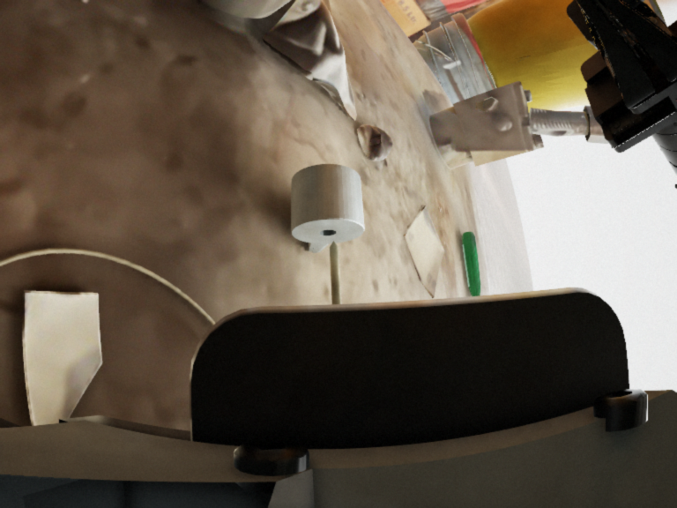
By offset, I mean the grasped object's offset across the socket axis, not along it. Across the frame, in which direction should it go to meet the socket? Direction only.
left

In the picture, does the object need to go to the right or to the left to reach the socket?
It needs to go to the left.
